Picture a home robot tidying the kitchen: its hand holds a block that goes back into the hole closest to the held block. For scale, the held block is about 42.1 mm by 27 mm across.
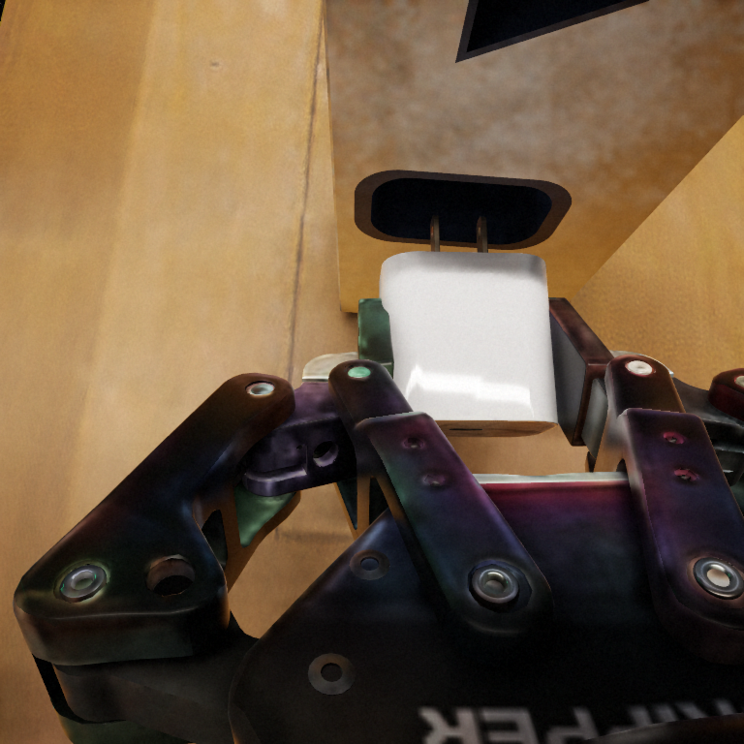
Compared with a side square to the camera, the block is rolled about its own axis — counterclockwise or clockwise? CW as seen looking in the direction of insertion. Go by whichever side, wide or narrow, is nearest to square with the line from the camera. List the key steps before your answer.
Across its leading end, its midline runs from [431, 217] to [483, 219]
Square to the camera, that would run from [431, 220] to [484, 216]
So it's rolled about 12° clockwise
Answer: Clockwise
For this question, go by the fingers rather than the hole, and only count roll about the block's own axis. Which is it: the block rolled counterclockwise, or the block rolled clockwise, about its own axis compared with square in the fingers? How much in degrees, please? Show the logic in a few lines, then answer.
Across its leading end, its midline runs from [431, 217] to [483, 219]
Square in the fingers, that would run from [431, 218] to [483, 218]
So it's rolled about 1° clockwise
Answer: 1 degree clockwise
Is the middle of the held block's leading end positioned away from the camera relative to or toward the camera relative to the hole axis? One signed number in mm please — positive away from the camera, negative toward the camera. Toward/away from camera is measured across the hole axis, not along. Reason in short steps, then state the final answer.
Leading end at [457, 218], hole at [457, 214]
Gap along the axis ≈ 1.0 mm
Pushed straight in, it lands at [457, 215]
Its miss has a component of 0.7 px away from the camera
Scale that way ≈ 1.86 px/mm
Offset = 0.7 / 1.86 = 0.4 mm
Answer: 0.4
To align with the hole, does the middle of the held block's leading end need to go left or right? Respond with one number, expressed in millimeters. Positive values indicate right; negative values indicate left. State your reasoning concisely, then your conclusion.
Leading end at [457, 218], hole at [457, 214]
Gap along the axis ≈ 1.0 mm
Pushed straight in, it lands at [457, 215]
Its miss has a component of 0.1 px right
Scale that way ≈ 3.73 px/mm
Offset = 0.1 / 3.73 = 0.0 mm
Answer: 0.0
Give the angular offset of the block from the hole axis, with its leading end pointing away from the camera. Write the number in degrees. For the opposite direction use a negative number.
-1
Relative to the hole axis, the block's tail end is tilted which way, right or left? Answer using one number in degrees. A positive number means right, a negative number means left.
4
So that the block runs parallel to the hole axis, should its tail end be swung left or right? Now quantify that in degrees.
4 degrees left
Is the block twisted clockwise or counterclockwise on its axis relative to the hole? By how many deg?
1 degree clockwise
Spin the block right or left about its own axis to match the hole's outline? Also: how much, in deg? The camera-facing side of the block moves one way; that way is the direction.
1 degree left
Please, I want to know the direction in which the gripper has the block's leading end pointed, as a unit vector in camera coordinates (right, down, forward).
[0.00, -0.97, 0.24]
